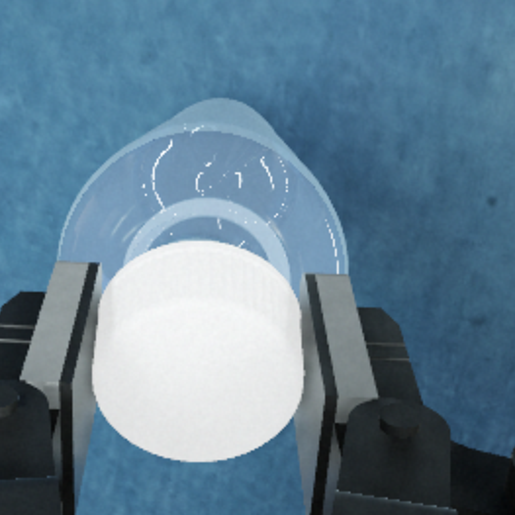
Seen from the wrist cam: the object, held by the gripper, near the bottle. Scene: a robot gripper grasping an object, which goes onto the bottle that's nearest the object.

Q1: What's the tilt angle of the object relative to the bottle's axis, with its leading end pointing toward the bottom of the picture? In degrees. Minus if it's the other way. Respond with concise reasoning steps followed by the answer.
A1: Leading end at [198, 327]
10 mm back along its center line: [198, 367]
If it were straight, that would be at [196, 342]
The difference has a component of 26.3 px toward the bottom of the picture
At about 6.54 px/mm, that's 26.3 / 6.54 = 4.0 mm
Its tail end leans asin(4.0 / 10) = 24° that way, so its leading end points toward the top of the picture
Answer: -24
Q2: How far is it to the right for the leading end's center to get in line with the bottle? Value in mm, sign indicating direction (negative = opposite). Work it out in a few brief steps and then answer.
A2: Leading end at [198, 327], bottle at [205, 284]
Gap along the axis ≈ 34.0 mm
Pushed straight on, it lands at [204, 286]
Its miss has a component of 1.4 px to the left
Scale that way ≈ 5.38 px/mm
Offset = 1.4 / 5.38 = 0.3 mm
Answer: 0.3
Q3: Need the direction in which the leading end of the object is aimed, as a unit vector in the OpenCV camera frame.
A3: [0.03, -0.63, 0.78]
